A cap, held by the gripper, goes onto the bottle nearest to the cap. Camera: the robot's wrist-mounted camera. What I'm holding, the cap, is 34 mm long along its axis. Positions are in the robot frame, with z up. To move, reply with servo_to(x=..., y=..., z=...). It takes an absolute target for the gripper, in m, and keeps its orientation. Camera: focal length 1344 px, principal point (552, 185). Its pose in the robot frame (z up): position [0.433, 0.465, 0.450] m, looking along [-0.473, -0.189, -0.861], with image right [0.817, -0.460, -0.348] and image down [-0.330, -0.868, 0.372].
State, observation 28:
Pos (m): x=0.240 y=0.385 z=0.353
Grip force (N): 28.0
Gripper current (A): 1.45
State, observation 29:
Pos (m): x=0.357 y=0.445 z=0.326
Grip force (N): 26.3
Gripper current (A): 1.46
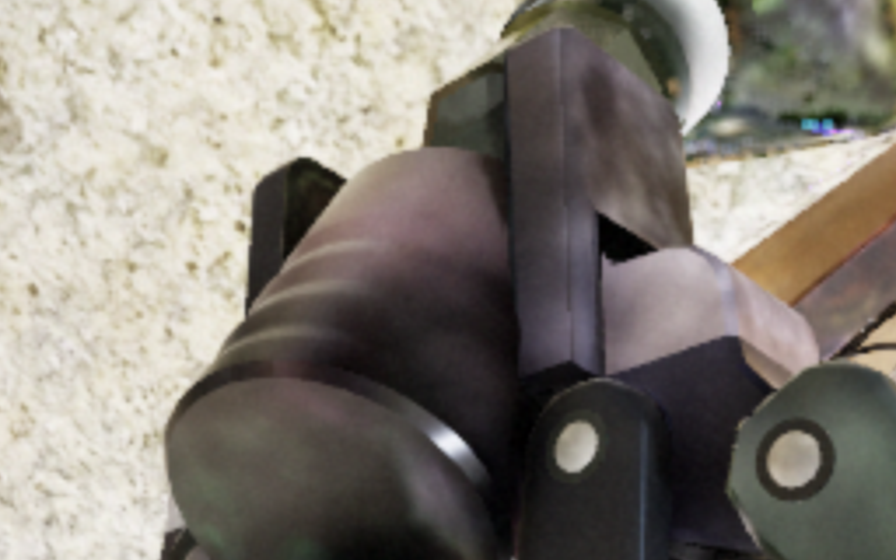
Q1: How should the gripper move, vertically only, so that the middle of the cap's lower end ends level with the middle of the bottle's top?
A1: servo_to(x=0.357, y=0.445, z=0.292)
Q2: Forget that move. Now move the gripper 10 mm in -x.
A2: servo_to(x=0.347, y=0.445, z=0.326)
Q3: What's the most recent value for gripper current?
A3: 1.46 A
